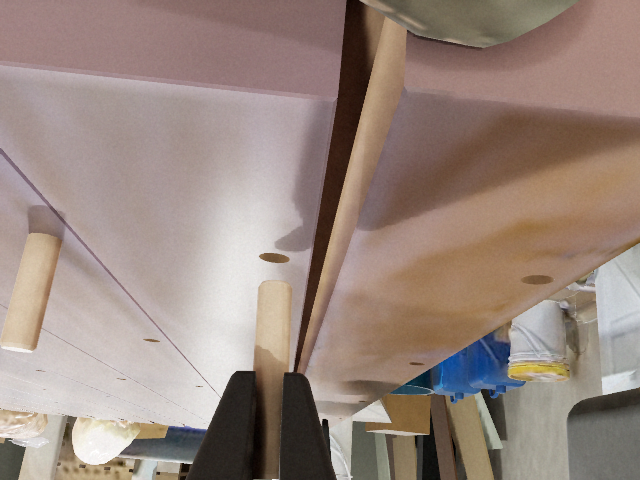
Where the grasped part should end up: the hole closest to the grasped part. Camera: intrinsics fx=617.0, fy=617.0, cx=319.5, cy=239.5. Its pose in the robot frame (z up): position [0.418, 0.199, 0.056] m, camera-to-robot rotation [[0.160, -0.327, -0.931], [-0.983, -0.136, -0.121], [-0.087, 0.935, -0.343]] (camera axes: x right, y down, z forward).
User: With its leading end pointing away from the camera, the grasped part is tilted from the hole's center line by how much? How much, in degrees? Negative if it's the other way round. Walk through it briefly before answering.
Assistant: If it were straight, the grasped part would be seen about 74° from end-on
It's seen about 73° from end-on
Its rear end leans 74 - 73 = 1° towards the camera, so its leading end points away from the camera
=> +1

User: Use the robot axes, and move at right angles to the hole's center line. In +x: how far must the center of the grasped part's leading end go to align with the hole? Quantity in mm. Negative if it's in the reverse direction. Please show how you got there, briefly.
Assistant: Move right ≈ -0.7 mm, along [0.06, -1.00, 0.00]
Move away from the camera ≈ 2.9 mm, along [-1.00, -0.06, 0.00]
x: -0.7 × 0.06 + 2.9 × -1.0 = -2.9 mm
=> -2.9

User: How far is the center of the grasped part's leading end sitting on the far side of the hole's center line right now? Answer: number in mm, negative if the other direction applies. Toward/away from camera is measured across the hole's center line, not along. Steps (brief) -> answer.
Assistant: Leading end at (275, 284), hole at (274, 258)
Gap along the axis ≈ 5.4 mm
Pushed straight in, it lands at (279, 253)
Its miss has a component of 5.4 px towards the camera
Scale that way ≈ 1.84 px/mm
Offset = 5.4 / 1.84 = 2.9 mm
=> -2.9

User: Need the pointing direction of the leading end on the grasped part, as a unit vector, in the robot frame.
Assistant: [-0.02, 0.06, -1.00]

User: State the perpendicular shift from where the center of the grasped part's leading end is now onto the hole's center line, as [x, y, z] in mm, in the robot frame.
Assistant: [-3.0, 0.5, 0.0]

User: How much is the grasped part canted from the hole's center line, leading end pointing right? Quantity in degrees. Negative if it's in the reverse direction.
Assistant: -4

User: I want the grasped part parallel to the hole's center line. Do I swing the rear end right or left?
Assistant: Left

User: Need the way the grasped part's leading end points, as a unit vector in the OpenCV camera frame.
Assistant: [0.02, -0.93, 0.36]

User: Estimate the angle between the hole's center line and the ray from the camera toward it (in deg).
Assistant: 72
